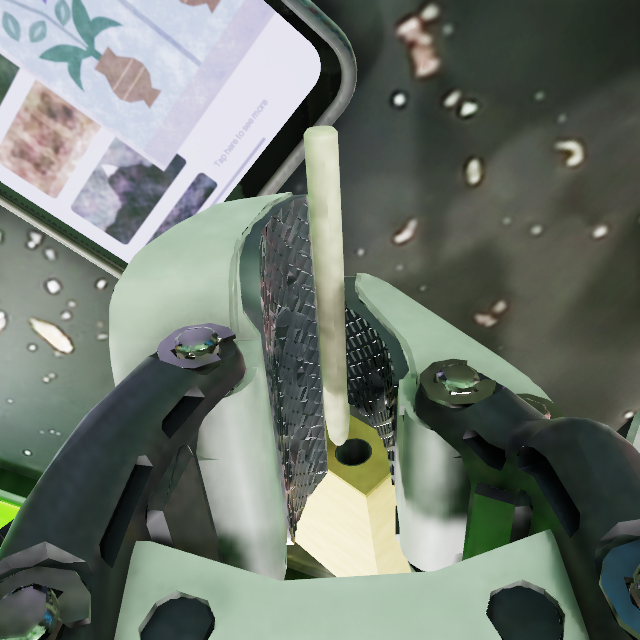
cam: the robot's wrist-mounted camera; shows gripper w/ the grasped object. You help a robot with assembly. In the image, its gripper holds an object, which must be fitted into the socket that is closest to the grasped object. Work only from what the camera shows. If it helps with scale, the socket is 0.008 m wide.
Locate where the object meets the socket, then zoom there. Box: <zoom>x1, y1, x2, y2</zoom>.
<zoom>260, 330, 420, 490</zoom>
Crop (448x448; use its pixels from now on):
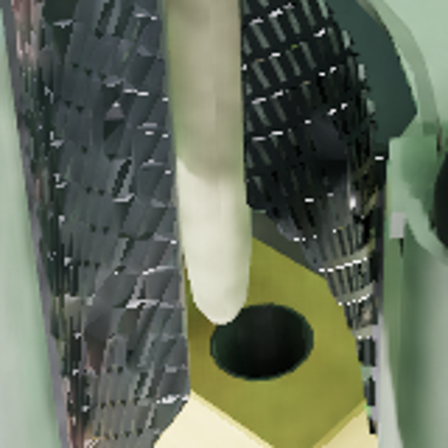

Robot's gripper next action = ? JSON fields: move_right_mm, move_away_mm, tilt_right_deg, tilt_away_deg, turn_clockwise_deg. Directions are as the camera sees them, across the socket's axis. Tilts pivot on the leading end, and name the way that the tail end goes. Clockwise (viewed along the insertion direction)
{"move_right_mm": 2.9, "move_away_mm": -1.8, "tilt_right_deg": -5, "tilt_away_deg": -2, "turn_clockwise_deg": 0}

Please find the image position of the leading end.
(221, 315)

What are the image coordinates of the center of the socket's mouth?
(261, 341)

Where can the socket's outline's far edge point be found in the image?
(255, 307)

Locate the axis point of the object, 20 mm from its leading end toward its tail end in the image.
(209, 121)

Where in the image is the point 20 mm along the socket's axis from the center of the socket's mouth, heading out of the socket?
(232, 157)

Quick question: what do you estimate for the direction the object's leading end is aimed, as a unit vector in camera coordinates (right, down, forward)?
[0.06, 0.86, 0.51]

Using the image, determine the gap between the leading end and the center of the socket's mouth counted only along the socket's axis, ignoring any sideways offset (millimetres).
1.9

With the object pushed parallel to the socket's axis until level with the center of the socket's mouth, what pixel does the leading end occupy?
(224, 331)
